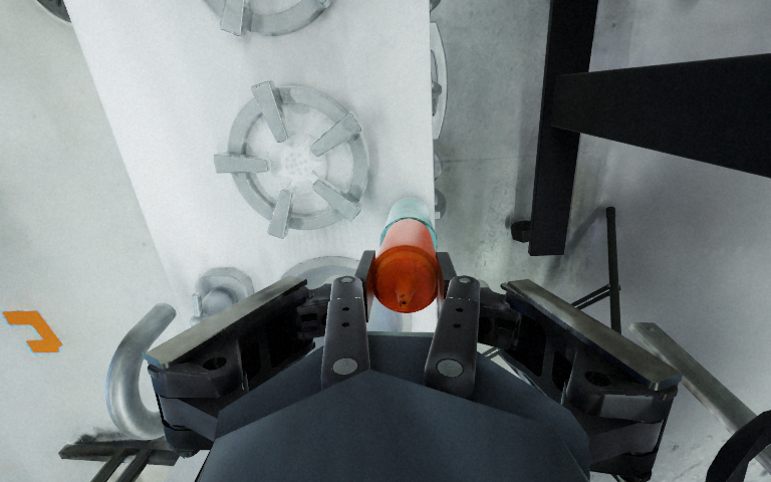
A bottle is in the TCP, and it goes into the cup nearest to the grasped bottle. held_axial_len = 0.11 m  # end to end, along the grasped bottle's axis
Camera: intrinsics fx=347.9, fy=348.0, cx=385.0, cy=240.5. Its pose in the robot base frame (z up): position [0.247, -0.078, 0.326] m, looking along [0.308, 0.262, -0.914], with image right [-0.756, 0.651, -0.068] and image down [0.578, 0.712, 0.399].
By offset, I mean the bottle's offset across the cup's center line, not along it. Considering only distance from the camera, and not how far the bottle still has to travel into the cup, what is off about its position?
It is too close to the camera
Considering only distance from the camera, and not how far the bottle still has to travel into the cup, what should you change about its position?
Move it farther from the camera
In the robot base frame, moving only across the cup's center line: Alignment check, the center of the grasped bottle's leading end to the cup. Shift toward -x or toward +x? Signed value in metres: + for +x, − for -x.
0.009
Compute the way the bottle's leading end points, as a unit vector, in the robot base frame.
[0.11, 0.15, -0.98]
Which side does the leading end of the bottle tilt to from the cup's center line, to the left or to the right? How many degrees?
1° right
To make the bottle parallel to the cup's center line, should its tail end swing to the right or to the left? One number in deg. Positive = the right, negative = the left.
1
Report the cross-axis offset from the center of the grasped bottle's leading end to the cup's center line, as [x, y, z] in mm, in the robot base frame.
[9.0, 10.9, 0.0]
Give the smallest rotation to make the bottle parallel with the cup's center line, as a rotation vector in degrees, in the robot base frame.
[-9, 7, 0]
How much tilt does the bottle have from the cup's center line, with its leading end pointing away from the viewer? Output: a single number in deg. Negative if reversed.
11
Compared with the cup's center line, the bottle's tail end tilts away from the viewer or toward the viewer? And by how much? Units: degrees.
11° toward
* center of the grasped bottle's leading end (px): (408, 241)
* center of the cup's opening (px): (408, 244)
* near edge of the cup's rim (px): (408, 218)
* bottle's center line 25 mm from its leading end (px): (407, 250)
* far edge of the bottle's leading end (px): (407, 264)
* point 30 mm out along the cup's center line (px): (408, 261)
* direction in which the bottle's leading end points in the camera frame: [0.08, -0.22, 0.97]
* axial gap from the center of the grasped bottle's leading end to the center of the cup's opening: 0.027 m
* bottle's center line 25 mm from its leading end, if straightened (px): (407, 257)
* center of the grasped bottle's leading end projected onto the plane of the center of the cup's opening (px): (408, 228)
